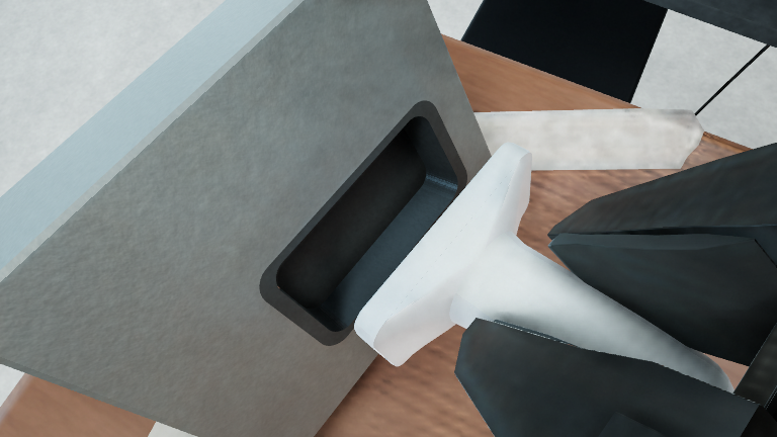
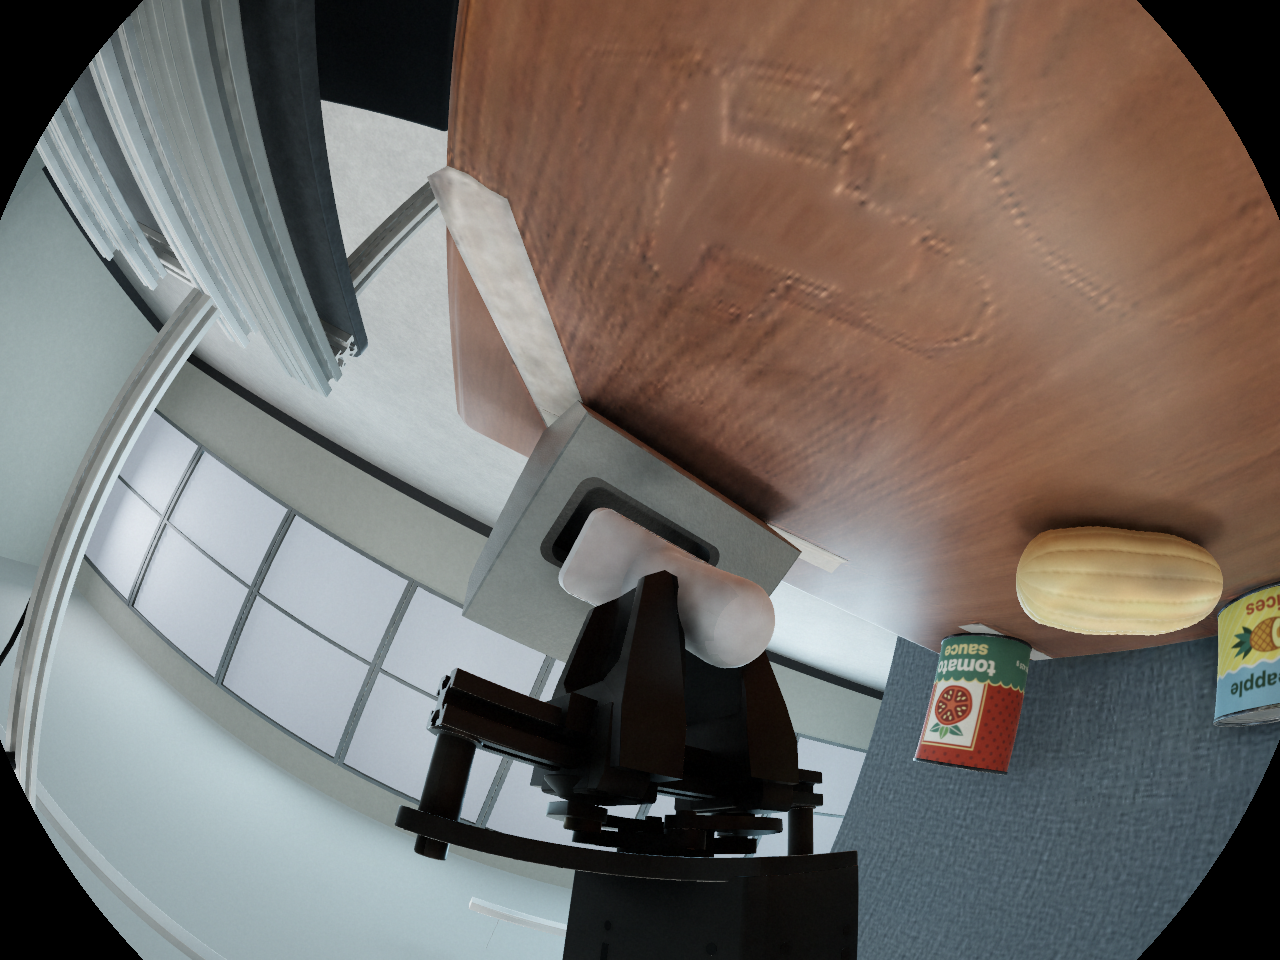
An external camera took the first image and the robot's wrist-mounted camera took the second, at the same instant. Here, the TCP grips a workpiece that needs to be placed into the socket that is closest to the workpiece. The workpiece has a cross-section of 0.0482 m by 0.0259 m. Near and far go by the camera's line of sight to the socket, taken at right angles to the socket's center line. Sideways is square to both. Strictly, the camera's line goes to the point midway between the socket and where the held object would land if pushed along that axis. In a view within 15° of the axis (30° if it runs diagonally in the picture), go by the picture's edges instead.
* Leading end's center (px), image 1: (442, 250)
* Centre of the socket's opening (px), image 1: (378, 226)
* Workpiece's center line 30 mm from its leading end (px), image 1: (575, 341)
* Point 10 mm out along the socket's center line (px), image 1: (407, 241)
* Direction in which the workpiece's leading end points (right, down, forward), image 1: [-0.73, -0.50, 0.47]
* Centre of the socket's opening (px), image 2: (634, 554)
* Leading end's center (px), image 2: (642, 578)
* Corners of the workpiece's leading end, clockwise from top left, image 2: (595, 501), (720, 571), (684, 643), (552, 583)
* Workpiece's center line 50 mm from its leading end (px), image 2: (741, 627)
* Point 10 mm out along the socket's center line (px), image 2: (641, 567)
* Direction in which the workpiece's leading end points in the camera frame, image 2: [-0.40, -0.03, 0.92]
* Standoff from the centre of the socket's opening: 19 mm
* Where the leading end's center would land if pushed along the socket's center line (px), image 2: (629, 552)
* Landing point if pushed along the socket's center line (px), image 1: (384, 220)

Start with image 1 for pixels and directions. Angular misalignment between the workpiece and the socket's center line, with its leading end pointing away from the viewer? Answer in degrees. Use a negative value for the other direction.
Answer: -16.0

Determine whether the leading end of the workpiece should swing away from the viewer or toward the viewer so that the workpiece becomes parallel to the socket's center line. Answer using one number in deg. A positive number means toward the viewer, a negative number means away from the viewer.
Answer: -16.0

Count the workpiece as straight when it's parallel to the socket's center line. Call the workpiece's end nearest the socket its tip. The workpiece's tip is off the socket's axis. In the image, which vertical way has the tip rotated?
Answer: Up

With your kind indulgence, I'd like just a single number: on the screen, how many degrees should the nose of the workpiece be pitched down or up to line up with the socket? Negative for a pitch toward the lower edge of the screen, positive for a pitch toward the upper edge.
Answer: -6.8°

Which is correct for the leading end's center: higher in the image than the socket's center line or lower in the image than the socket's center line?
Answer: Higher

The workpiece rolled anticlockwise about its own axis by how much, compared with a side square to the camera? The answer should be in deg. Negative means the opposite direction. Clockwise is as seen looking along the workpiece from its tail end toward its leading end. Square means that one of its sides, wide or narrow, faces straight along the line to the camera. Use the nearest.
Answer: -15.0

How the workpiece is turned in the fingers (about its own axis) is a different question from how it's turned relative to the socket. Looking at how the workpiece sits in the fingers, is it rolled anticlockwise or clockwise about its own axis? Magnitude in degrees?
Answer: Anticlockwise, 0.5°

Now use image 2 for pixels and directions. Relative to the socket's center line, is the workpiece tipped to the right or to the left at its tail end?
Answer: Right
